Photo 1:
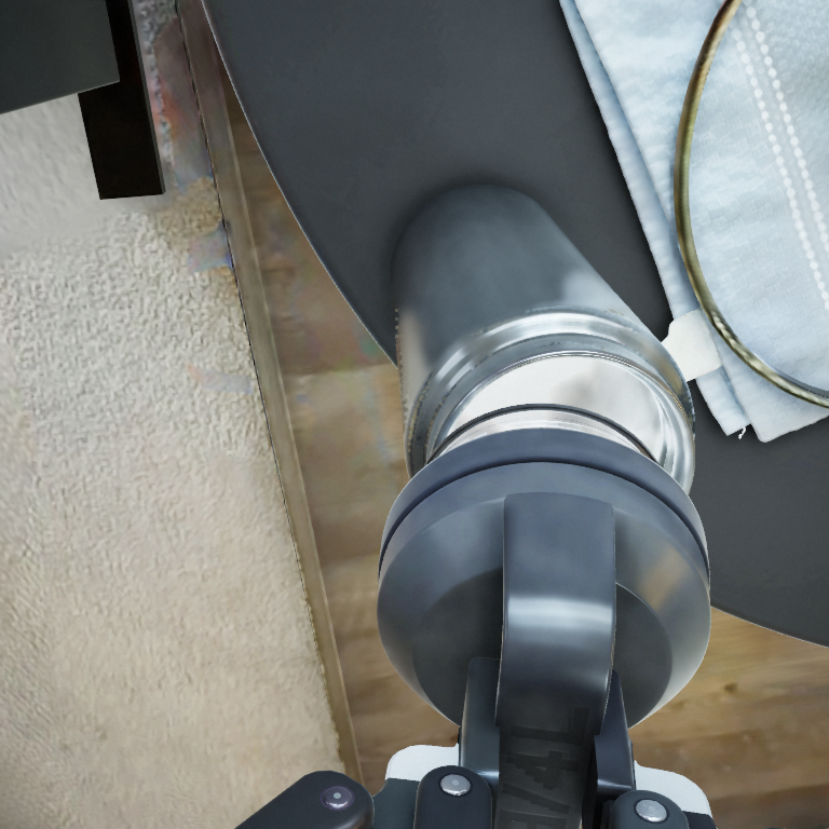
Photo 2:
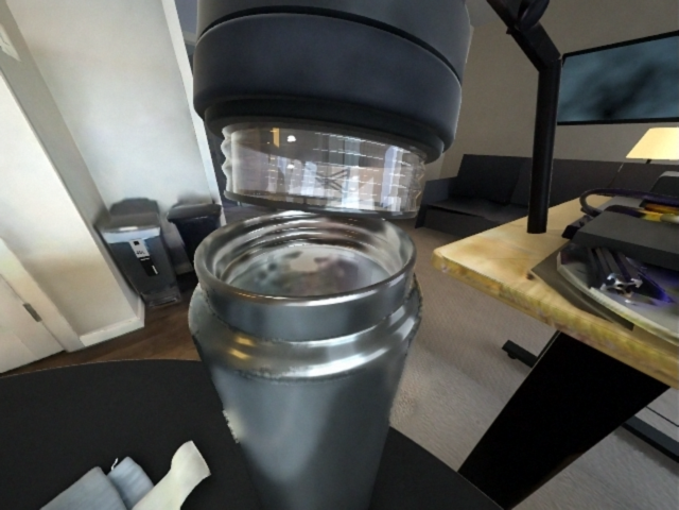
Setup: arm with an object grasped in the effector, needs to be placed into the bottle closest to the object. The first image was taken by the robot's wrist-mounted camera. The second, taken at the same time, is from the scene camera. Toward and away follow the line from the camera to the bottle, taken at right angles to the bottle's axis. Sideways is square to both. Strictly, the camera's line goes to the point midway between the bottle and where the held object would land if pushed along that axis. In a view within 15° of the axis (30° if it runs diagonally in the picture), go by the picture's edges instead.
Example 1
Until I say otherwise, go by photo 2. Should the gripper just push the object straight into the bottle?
Not yet. Swing the object's back end 6 degrees left and 10 degrees toward the camera, pivoting on its leading end. Move the object 4.8 mm left and 7.8 mm toward the camera. Then guide it straight in.
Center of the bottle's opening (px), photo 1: [562, 476]
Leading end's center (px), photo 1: [540, 509]
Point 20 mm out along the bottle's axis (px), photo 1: [578, 512]
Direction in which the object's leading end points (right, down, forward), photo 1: [0.12, -0.51, 0.85]
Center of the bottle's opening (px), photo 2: [312, 235]
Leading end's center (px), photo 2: [324, 205]
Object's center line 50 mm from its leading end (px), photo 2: [339, 42]
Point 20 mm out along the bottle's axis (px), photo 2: [310, 178]
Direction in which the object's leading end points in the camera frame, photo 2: [-0.11, 0.95, 0.29]
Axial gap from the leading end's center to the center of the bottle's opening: 9.3 mm
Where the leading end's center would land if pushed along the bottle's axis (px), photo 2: [324, 228]
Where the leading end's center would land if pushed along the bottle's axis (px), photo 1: [534, 492]
